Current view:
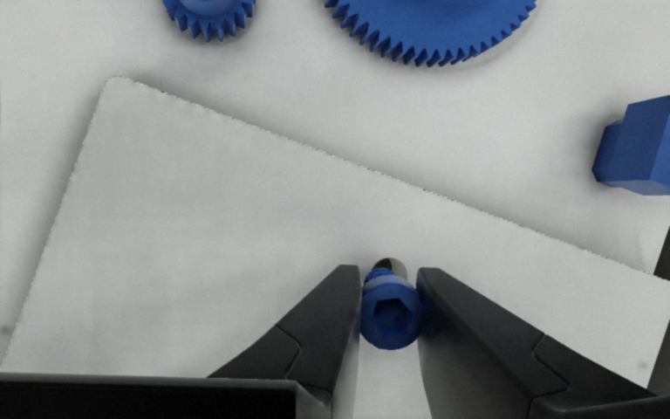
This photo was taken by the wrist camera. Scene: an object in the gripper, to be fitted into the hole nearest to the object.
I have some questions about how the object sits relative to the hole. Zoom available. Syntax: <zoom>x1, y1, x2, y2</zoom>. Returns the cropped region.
<zoom>320, 230, 470, 380</zoom>
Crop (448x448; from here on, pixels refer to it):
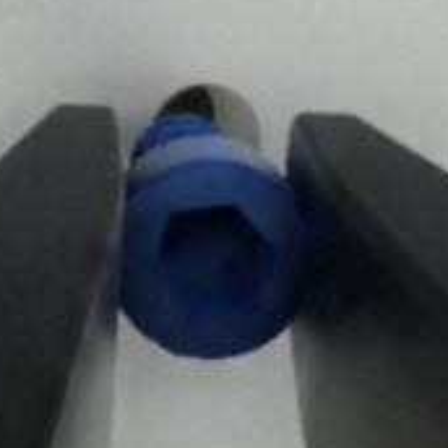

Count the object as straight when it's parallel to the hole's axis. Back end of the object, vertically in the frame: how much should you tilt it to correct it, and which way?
3°, up

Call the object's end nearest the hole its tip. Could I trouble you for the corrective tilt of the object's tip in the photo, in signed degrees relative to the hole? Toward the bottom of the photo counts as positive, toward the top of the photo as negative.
+3°

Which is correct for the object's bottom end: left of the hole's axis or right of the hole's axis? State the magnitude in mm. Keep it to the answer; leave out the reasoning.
2.5 mm left

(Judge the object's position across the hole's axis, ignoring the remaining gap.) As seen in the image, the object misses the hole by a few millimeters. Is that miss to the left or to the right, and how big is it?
To the left, 2.5 mm

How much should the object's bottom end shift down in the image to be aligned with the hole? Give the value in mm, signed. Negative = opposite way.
-1.5

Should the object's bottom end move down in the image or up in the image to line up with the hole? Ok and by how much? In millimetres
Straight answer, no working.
1.5 mm up

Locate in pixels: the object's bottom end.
[181, 163]

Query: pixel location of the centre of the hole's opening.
[205, 140]

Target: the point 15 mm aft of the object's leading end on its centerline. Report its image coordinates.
[197, 209]

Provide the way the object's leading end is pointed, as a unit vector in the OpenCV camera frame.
[0.01, -0.08, 1.00]

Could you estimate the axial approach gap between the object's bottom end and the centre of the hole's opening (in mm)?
1.9

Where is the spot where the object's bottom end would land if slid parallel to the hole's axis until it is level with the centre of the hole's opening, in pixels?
[175, 159]

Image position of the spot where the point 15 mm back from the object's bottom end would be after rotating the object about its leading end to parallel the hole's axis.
[232, 198]

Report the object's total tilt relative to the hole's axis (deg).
10
